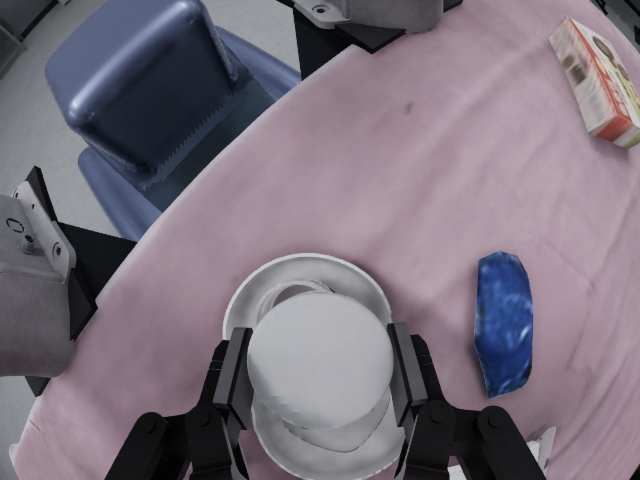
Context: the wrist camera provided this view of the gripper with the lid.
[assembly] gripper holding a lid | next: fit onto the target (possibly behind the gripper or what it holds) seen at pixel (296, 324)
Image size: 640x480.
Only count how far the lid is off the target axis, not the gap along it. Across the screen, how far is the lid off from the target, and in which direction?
12.7 mm to the right
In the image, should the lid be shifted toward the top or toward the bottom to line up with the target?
Toward the top
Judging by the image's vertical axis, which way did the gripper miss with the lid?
Down
